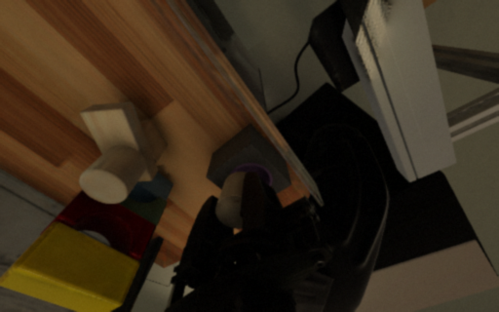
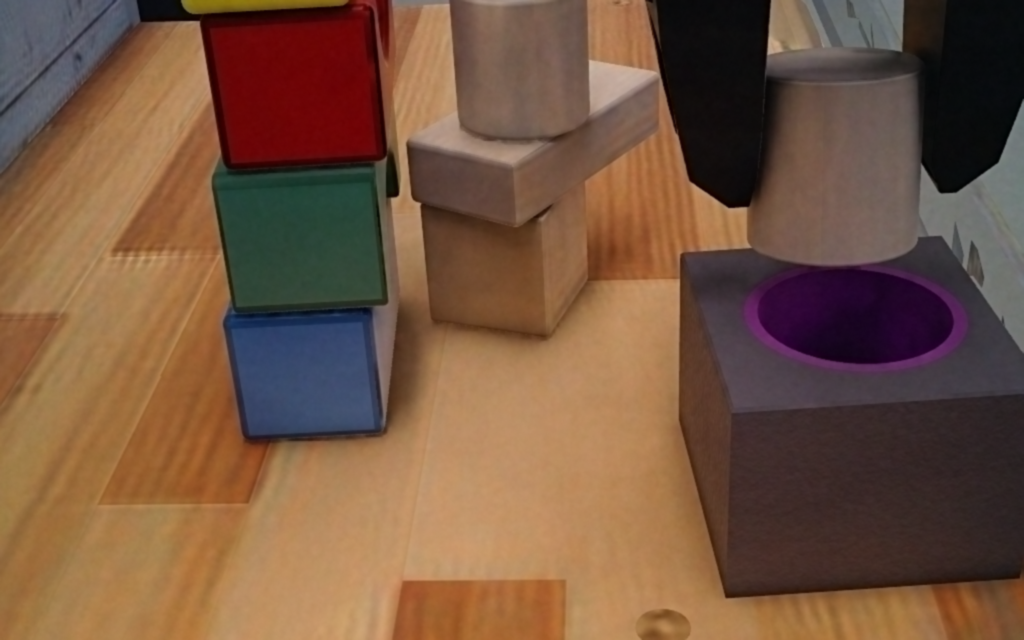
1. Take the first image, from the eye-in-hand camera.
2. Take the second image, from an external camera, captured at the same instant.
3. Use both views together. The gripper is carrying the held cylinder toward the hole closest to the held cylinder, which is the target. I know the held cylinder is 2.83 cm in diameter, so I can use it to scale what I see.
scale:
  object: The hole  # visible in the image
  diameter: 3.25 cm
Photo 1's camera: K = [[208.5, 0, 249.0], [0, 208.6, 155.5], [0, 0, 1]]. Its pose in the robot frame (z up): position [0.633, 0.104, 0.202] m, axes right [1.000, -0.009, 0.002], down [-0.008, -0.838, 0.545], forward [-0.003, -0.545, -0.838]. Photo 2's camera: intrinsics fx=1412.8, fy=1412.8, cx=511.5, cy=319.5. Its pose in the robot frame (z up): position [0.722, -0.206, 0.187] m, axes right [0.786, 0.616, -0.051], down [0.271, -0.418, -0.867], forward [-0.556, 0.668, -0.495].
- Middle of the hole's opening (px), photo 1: (250, 181)
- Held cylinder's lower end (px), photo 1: (242, 186)
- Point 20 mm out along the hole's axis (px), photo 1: (250, 198)
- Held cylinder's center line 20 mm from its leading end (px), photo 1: (238, 203)
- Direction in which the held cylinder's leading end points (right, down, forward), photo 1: [0.10, -0.45, 0.89]
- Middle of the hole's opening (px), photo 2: (854, 313)
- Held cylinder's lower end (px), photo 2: (831, 240)
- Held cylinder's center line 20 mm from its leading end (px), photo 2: (833, 125)
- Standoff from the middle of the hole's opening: 1.08 cm
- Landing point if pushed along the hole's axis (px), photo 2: (827, 295)
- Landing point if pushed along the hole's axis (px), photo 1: (242, 178)

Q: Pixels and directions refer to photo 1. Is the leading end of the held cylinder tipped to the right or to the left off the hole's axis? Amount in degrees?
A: Right, 6°

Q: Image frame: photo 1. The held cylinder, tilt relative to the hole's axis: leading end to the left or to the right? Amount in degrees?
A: Right, 6°

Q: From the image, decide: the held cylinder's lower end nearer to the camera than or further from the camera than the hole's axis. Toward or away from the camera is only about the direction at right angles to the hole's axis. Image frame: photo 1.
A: Nearer

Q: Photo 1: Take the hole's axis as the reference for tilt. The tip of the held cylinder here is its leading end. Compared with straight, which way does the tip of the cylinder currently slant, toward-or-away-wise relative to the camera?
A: Away from the camera

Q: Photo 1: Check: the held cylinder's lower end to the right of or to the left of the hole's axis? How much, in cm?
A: Left, 0.68 cm

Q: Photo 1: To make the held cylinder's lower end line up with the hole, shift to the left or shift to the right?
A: Right
